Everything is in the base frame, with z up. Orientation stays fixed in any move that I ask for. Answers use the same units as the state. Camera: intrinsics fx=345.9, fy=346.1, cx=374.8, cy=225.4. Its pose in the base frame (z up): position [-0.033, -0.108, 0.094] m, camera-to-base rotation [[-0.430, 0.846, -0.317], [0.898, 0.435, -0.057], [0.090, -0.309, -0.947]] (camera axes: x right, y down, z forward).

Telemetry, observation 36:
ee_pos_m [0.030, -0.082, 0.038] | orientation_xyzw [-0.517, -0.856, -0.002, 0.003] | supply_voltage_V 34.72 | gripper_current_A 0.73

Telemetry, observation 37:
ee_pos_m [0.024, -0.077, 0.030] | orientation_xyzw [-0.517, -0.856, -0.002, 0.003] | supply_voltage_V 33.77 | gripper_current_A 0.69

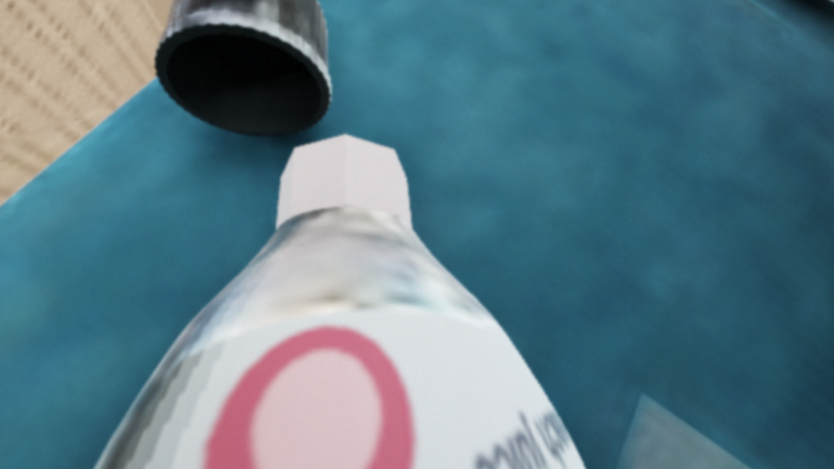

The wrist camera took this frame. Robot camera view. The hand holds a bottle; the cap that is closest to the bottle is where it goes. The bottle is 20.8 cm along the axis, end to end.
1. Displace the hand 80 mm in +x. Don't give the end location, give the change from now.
[0.080, 0.000, 0.000]
